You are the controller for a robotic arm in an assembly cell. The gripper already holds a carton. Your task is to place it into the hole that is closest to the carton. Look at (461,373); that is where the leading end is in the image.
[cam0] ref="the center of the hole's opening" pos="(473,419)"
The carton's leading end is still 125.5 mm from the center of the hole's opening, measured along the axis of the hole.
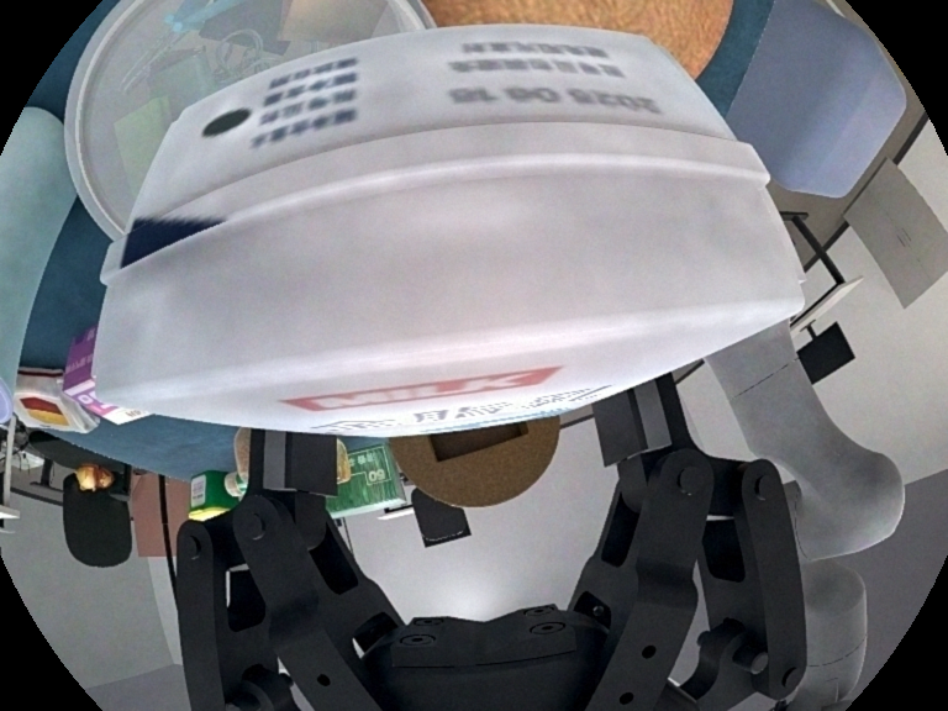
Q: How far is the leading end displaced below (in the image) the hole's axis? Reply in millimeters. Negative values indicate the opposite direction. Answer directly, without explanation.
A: +17.8
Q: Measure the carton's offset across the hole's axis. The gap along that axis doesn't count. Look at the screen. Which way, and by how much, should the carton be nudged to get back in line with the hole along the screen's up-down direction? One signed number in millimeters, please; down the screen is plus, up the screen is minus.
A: -17.8 mm
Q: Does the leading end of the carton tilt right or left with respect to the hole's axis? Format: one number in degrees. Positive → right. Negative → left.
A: +1
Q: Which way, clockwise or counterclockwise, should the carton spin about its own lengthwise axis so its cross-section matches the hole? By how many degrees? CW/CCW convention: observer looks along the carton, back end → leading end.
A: 11° counterclockwise
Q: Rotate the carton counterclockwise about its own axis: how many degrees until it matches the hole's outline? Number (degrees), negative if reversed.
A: +11
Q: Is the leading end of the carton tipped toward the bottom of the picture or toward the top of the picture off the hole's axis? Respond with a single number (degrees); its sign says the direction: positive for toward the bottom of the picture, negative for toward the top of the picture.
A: -12
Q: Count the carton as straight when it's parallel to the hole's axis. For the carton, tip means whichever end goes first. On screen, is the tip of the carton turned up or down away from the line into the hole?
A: up
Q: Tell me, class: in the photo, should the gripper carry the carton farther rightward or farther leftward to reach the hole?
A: It should carry it farther rightward.
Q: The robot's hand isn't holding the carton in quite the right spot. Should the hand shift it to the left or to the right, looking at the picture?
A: It should shift it to the right.
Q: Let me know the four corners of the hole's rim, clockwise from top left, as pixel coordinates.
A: (418,403), (509,376), (530,434), (434,463)
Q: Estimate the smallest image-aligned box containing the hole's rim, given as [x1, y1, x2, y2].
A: [418, 376, 530, 463]
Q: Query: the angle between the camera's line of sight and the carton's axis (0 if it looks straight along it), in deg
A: 11
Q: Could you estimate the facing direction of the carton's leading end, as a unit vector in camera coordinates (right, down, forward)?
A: [0.02, 0.23, 0.97]
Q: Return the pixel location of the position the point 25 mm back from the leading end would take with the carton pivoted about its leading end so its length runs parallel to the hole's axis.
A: (459,340)
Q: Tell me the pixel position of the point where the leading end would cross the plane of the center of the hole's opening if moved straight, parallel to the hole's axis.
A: (468,443)
